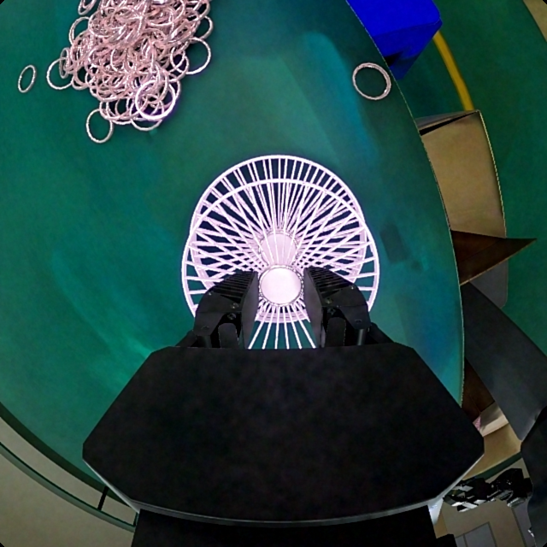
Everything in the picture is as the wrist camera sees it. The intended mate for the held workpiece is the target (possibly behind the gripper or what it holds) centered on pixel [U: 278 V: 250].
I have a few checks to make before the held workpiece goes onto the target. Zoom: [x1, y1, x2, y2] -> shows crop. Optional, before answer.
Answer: [160, 160, 430, 430]
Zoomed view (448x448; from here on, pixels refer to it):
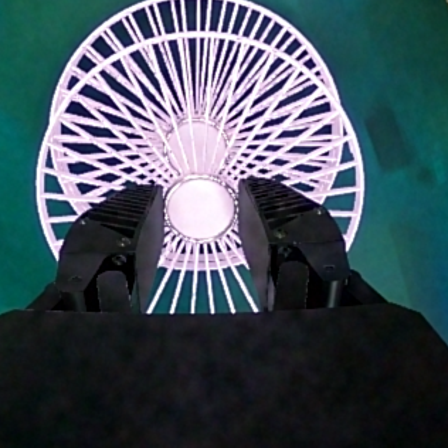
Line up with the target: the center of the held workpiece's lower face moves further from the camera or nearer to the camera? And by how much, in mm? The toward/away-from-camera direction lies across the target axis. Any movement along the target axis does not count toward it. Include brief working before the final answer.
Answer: Leading end at [200, 199], target at [196, 150]
Gap along the axis ≈ 19.0 mm
Pushed straight on, it lands at [200, 180]
Its miss has a component of 30.3 px further from the camera
Scale that way ≈ 1.99 px/mm
Offset = 30.3 / 1.99 = 15.2 mm
So: 15.2 mm nearer
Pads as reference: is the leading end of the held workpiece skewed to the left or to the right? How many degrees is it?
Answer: 0 degrees
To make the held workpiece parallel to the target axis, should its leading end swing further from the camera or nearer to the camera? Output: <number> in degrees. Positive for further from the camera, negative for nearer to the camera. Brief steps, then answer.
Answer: If it were straight, the held workpiece would be seen about 27° from end-on
It's seen about 22° from end-on
Its tail end leans 27 - 22 = 5° nearer to the camera, so its leading end points further from the camera
So: -5
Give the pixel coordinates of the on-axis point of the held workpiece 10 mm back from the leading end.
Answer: [200, 208]
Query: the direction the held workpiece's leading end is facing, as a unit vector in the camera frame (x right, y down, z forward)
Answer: [0.02, -0.35, 0.94]
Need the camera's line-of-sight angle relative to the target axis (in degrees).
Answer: 21
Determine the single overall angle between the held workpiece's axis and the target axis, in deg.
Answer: 5
